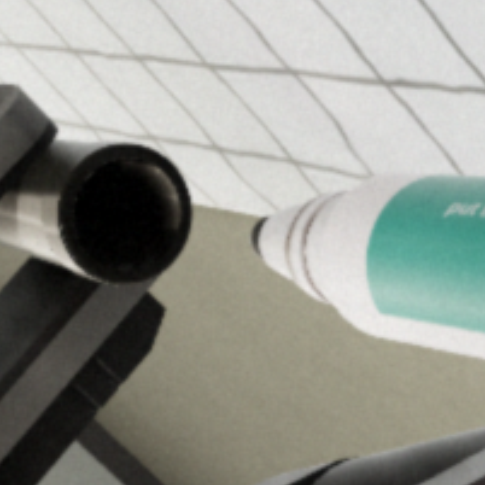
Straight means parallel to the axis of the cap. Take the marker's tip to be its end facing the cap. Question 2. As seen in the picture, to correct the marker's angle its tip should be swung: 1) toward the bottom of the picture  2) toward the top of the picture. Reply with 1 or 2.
2

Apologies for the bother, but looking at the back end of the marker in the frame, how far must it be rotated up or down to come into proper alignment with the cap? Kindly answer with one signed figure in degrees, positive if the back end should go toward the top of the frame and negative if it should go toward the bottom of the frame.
-1.6°

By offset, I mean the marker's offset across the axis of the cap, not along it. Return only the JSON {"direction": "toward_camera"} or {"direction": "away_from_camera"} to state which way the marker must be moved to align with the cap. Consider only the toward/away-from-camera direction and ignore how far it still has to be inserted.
{"direction": "toward_camera"}

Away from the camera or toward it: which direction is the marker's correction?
Toward the camera.
